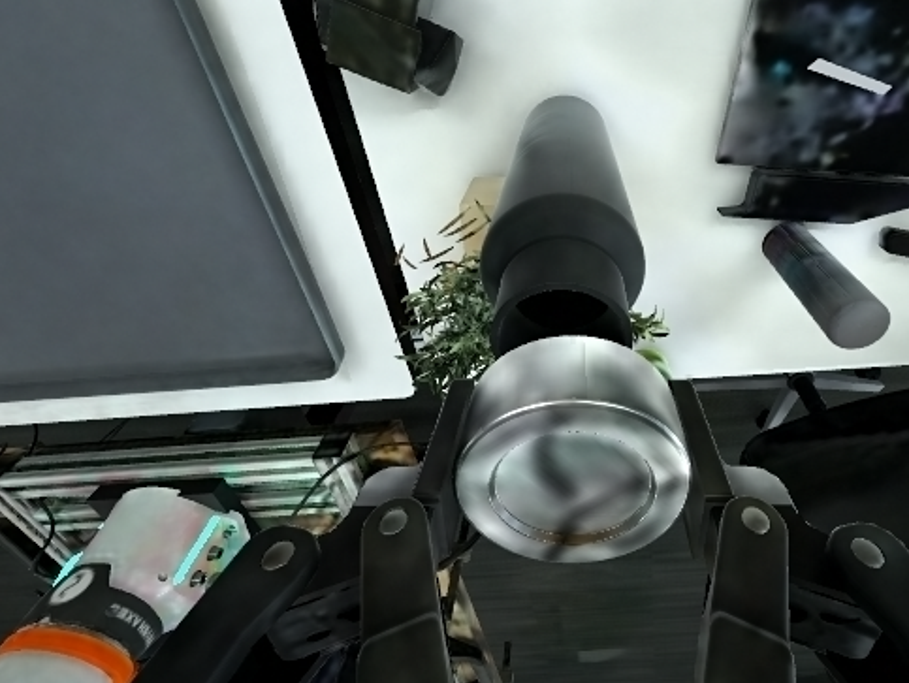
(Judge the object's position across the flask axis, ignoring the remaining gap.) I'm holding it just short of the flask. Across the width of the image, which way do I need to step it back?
To the left.
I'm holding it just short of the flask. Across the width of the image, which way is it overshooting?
To the right.
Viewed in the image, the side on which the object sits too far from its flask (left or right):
Right
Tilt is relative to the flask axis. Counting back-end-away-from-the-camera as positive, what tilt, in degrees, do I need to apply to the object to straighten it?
3 degrees
